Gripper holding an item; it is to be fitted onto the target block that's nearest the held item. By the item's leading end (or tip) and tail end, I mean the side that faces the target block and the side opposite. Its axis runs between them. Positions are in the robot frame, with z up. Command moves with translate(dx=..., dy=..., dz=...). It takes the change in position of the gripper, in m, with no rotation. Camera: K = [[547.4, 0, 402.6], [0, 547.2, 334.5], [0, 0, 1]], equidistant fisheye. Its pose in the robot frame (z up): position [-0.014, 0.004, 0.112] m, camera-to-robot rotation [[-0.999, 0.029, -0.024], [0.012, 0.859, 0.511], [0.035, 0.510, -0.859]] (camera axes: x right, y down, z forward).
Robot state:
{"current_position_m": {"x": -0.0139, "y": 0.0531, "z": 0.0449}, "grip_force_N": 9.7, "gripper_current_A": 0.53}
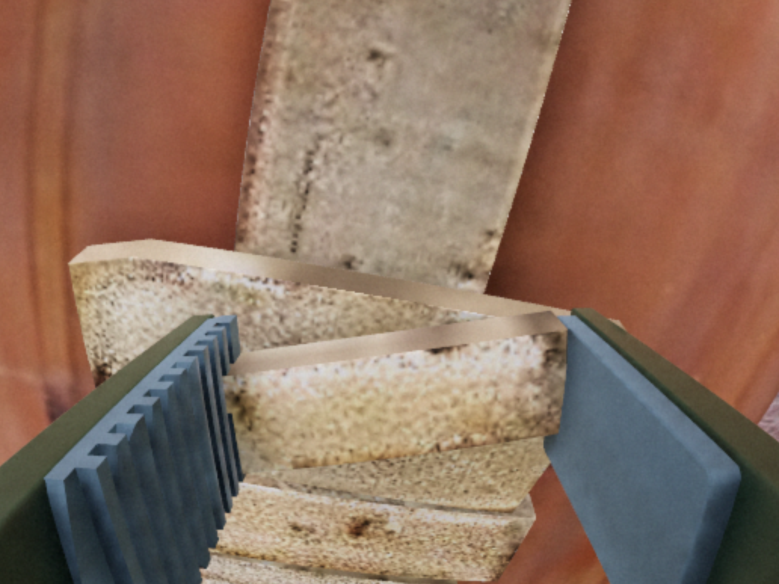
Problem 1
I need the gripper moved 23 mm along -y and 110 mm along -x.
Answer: translate(dx=-0.1100, dy=-0.0230, dz=0.0000)
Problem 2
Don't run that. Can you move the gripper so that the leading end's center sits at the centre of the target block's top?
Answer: translate(dx=0.0116, dy=0.0140, dz=-0.0140)
